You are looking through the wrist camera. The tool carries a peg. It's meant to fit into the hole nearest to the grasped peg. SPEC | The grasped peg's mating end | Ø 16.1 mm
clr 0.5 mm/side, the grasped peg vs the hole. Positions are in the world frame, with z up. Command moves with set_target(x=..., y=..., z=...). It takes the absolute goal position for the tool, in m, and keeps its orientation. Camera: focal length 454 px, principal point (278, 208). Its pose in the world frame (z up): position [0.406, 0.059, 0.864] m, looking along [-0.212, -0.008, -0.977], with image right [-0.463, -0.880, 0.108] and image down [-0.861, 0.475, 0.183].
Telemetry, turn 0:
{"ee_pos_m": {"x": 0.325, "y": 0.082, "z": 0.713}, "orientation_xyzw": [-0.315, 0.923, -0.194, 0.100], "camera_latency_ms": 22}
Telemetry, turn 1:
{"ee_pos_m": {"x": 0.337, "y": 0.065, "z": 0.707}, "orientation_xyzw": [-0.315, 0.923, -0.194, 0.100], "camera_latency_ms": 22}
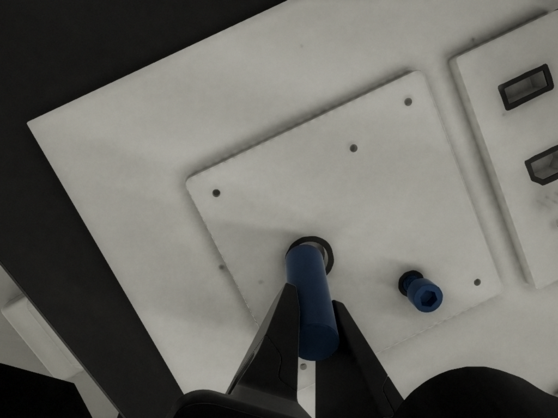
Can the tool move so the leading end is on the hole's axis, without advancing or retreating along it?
set_target(x=0.333, y=0.063, z=0.707)
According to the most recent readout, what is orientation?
[-0.315, 0.923, -0.194, 0.100]
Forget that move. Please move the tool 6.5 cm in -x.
set_target(x=0.272, y=0.065, z=0.707)
